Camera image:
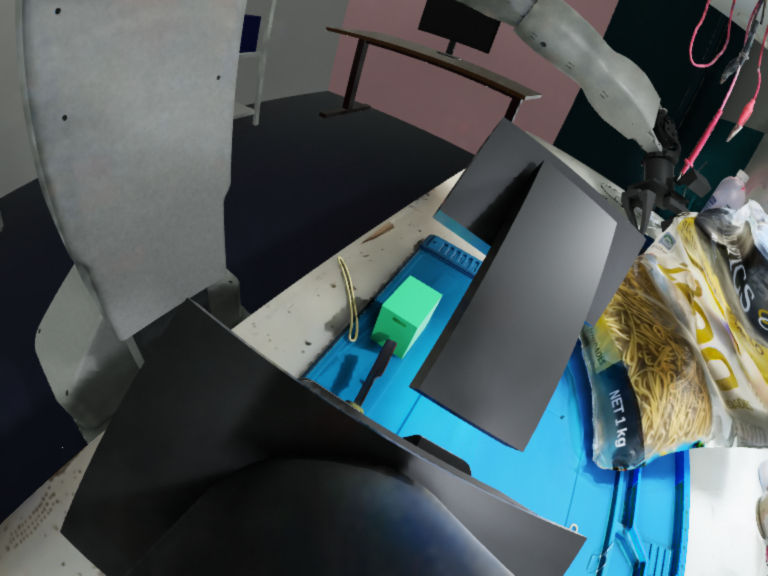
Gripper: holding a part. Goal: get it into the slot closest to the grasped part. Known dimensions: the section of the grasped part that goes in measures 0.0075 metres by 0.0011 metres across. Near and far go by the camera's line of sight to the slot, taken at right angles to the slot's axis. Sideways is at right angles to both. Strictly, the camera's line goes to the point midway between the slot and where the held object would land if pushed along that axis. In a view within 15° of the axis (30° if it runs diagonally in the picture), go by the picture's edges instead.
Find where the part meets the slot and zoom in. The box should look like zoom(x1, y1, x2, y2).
zoom(340, 300, 440, 400)
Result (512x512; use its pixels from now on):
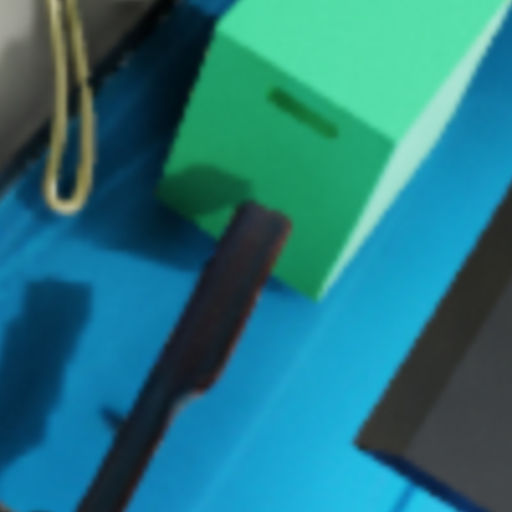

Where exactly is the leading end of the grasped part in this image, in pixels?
(271, 208)

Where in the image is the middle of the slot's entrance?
(301, 112)

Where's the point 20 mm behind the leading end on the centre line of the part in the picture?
(189, 350)

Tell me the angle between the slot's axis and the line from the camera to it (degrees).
48

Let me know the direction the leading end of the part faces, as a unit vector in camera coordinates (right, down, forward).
[0.43, -0.64, 0.63]

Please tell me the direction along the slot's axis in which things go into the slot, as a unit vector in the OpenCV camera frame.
[0.51, -0.51, 0.70]

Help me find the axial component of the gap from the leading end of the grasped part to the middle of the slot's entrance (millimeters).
9.1

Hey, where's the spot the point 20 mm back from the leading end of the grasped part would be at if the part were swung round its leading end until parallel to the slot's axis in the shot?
(174, 326)

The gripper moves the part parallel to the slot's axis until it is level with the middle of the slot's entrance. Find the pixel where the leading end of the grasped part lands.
(311, 158)

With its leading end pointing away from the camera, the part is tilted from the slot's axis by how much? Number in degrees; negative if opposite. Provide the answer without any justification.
-6

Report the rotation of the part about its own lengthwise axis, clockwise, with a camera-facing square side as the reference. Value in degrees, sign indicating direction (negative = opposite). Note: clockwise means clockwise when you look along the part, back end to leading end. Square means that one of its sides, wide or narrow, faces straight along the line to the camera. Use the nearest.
7

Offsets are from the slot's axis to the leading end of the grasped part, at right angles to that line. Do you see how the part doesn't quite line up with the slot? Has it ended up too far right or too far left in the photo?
It's ended up too far right.

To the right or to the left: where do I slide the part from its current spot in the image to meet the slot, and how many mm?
To the left, 4.1 mm

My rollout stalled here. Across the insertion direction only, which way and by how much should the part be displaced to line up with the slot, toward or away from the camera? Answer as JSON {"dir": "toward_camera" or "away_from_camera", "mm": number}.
{"dir": "toward_camera", "mm": 4.9}

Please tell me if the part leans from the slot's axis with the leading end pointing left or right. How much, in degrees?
8° left

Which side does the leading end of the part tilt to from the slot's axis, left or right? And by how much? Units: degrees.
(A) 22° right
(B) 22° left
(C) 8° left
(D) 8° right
C
